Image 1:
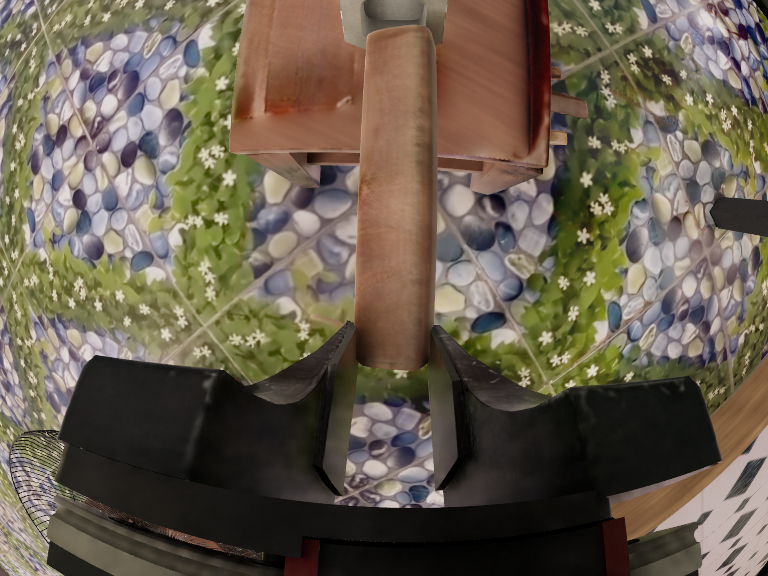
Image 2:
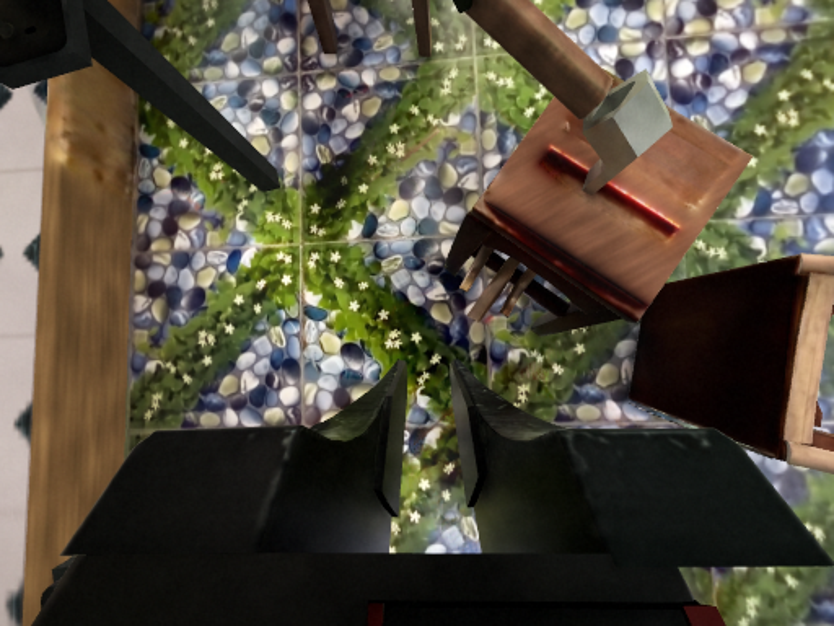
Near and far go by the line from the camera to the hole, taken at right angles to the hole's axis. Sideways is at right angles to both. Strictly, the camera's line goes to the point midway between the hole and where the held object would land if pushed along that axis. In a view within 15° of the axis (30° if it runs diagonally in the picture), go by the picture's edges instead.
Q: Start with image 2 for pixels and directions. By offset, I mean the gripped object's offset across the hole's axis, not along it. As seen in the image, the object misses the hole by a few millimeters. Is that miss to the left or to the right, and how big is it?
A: To the left, 7.4 mm

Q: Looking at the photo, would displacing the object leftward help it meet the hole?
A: No

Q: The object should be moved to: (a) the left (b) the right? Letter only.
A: b

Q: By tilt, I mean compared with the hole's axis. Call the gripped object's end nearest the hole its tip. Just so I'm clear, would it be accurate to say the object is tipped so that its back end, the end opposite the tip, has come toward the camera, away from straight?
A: No

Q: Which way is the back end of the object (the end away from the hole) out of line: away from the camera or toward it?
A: Away from the camera

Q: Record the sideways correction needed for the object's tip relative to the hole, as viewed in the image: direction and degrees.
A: Left, 10°

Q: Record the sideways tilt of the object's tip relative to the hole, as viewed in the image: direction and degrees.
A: Right, 10°
